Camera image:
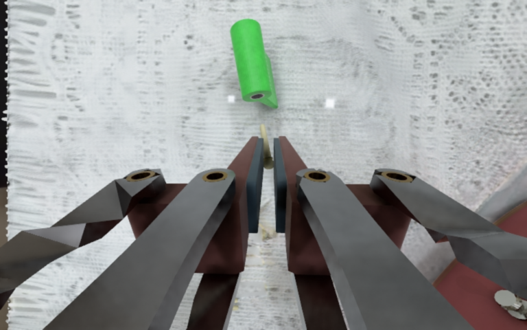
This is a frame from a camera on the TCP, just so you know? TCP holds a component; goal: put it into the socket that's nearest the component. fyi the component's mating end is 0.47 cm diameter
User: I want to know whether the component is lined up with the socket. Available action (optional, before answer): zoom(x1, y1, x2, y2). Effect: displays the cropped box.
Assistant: zoom(220, 70, 330, 180)
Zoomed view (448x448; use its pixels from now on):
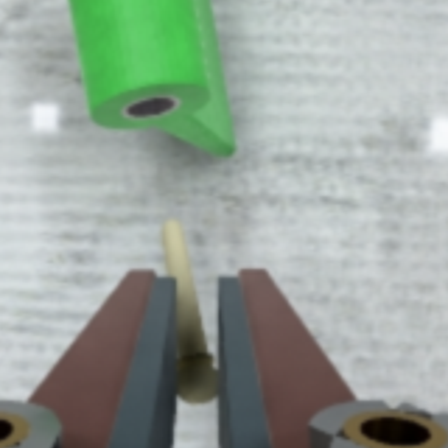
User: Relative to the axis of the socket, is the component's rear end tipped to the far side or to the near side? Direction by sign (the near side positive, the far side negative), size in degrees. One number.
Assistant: 13
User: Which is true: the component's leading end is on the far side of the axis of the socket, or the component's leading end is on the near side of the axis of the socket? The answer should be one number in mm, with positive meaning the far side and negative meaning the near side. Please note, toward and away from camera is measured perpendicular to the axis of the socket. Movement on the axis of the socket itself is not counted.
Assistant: -2
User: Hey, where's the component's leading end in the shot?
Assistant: (170, 222)
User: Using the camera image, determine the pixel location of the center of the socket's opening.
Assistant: (151, 107)
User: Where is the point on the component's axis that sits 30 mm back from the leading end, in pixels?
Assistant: (201, 402)
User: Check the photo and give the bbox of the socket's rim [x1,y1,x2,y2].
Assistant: [126, 98, 175, 116]
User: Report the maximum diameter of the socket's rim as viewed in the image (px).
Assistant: 49 px
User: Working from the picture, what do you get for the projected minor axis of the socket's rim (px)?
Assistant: 17 px
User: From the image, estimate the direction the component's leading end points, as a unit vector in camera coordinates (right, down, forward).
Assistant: [-0.16, -0.97, 0.18]
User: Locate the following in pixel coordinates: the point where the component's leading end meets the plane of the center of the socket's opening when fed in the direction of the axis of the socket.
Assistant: (149, 104)
